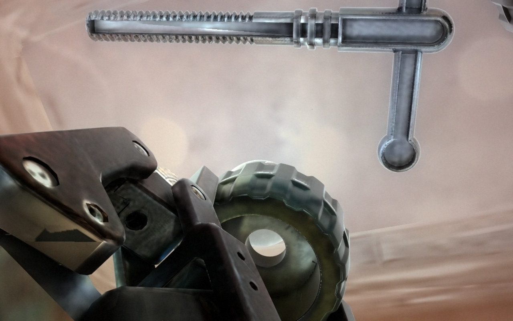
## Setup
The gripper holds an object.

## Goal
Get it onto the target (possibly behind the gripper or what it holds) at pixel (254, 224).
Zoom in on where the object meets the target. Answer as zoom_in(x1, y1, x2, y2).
zoom_in(140, 51, 410, 321)
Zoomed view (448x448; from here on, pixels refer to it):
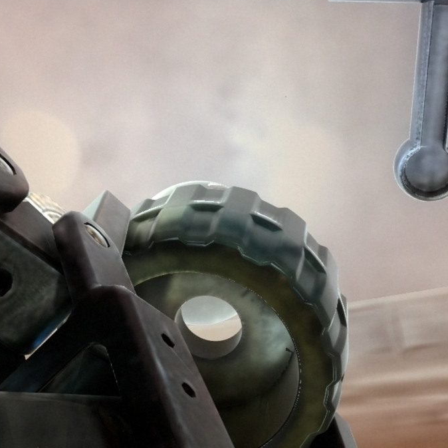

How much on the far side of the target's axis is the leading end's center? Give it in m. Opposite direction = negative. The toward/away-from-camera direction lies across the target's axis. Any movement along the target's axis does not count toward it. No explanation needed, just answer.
+0.0005

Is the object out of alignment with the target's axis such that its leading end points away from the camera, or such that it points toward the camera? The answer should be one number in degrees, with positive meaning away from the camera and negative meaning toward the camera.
+6.8

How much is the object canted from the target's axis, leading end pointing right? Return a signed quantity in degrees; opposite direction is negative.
+2.9
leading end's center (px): [213, 309]
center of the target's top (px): [189, 287]
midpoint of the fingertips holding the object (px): [193, 331]
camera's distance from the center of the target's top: 20.0 cm
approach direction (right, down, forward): [0.14, -0.39, 0.91]
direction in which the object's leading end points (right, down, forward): [0.16, -0.26, 0.95]
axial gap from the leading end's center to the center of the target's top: 0.0058 m
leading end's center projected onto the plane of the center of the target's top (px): [216, 296]
